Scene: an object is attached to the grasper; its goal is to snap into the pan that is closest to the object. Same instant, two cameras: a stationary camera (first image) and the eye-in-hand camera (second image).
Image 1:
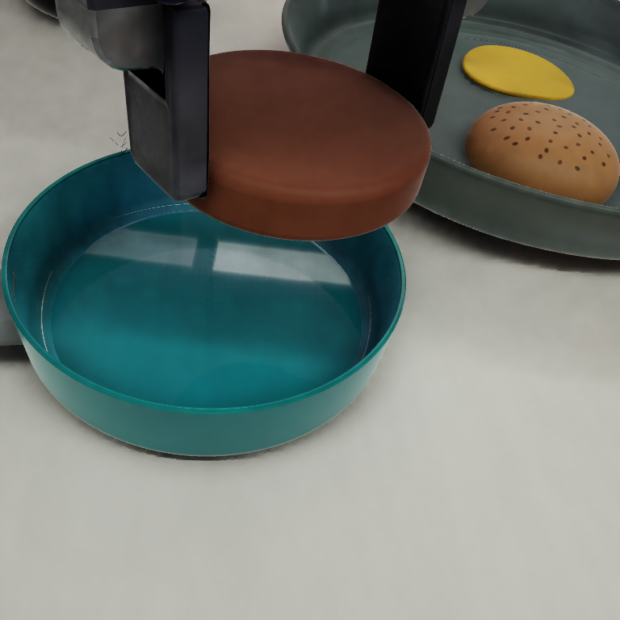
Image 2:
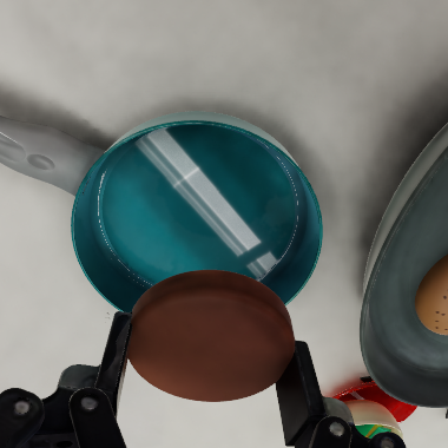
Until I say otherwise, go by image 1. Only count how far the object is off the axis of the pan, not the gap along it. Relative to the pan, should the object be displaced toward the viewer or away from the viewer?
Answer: Away from the viewer
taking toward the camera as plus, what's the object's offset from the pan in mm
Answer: +4.4 mm
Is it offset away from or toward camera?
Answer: Toward
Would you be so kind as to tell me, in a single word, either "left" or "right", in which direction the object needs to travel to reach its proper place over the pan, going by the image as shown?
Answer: left
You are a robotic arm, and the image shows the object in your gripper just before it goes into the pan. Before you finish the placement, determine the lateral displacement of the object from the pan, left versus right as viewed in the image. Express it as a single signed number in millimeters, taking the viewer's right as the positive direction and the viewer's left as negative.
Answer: +17.5 mm
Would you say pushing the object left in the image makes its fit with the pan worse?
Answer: No
